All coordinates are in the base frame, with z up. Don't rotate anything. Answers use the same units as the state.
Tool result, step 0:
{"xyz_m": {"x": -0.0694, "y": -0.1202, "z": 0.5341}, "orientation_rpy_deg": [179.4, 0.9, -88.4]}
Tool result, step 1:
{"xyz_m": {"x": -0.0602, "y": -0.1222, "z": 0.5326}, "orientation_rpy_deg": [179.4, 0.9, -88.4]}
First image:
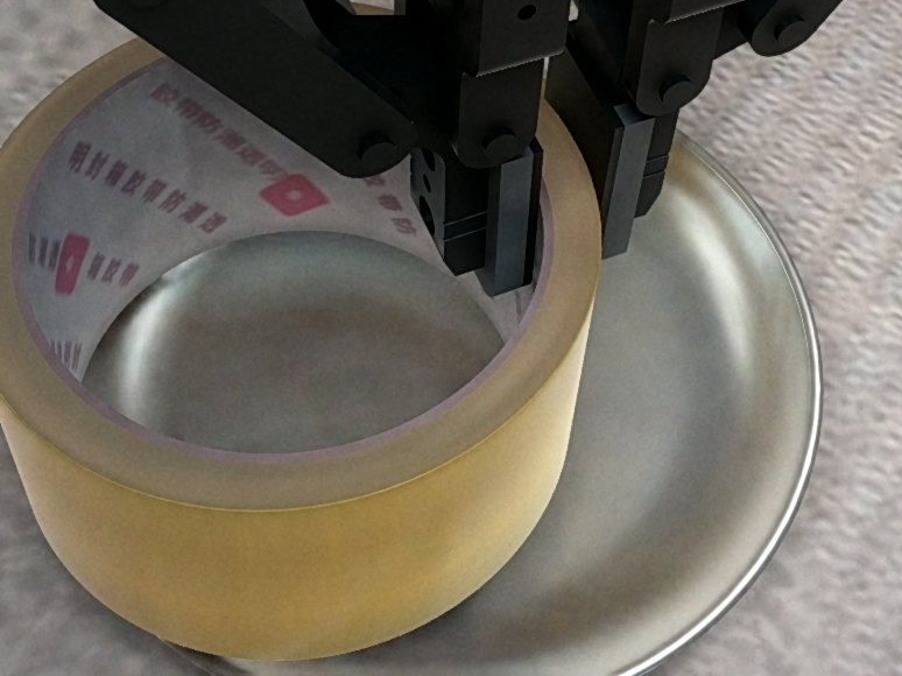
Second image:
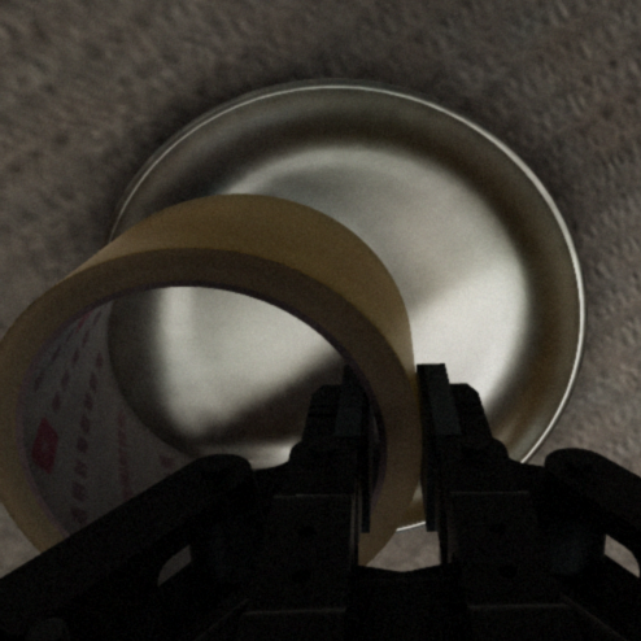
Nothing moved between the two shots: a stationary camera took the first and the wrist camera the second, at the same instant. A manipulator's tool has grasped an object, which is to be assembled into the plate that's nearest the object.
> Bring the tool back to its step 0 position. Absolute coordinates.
{"x": -0.0694, "y": -0.1202, "z": 0.5341}

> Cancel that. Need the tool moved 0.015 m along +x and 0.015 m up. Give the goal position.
{"x": -0.0452, "y": -0.1222, "z": 0.5476}
